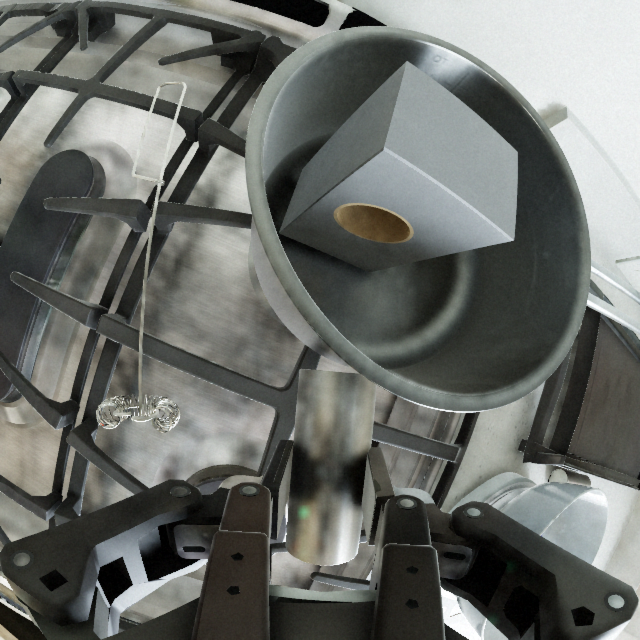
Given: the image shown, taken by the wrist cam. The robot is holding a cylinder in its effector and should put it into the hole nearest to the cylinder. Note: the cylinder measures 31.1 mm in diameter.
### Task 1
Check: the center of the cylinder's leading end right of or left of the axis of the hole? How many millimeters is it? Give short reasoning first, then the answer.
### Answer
Leading end at (338, 372), hole at (373, 224)
Gap along the axis ≈ 64.5 mm
Pushed straight in, it lands at (379, 226)
Its miss has a component of 6.0 px right
Scale that way ≈ 2.3 px/mm
Offset = 6.0 / 2.3 = 2.6 mm
So: 2.6 mm right

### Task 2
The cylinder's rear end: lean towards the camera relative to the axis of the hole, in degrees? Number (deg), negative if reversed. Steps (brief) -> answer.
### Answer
If it were straight, the cylinder would be seen about 91° from end-on
It's seen about 90° from end-on
Its rear end leans 91 - 90 = 1° towards the camera, so its leading end points away from the camera
So: +1

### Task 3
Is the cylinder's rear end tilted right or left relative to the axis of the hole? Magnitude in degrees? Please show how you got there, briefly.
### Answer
Leading end at (338, 372)
50 mm back along its center line: (327, 491)
If it were straight, that would be at (303, 485)
The difference has a component of 24.4 px right
At about 2.43 px/mm, that's 24.4 / 2.43 = 10.0 mm
Its rear end leans asin(10.0 / 50) = 12° that way, so its leading end points left
So: 12° right
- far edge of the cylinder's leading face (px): (338, 372)
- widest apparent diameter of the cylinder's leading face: 78 px
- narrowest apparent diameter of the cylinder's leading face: 1 px
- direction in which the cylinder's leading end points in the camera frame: [0.09, -0.98, 0.16]
